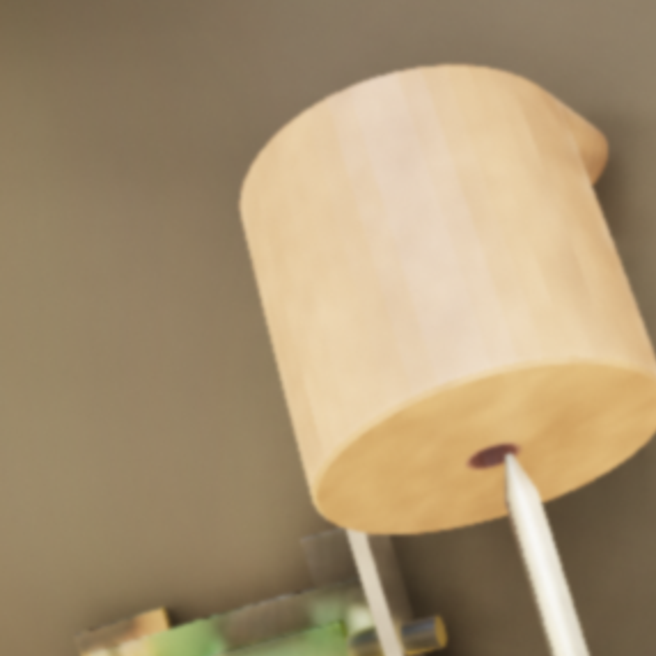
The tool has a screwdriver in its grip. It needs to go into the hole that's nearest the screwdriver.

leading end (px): (508, 455)
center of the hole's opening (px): (493, 456)
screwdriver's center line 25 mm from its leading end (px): (565, 643)
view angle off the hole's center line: 67.2°
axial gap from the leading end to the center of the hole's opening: 0.5 mm
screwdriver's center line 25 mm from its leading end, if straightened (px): (569, 648)
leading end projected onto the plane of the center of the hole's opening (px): (507, 452)
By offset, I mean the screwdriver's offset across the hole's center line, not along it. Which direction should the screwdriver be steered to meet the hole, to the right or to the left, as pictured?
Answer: It should be steered to the left.
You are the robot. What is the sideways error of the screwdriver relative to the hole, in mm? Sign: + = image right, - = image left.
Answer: +1.7 mm
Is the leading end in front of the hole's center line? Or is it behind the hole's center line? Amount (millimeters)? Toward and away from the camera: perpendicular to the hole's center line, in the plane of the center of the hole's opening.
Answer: 0.0 mm
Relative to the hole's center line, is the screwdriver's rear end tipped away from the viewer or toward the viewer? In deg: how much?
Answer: toward, 6.0°
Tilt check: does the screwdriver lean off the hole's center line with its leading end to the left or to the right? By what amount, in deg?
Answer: right, 0.6°
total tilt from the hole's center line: 6.0°
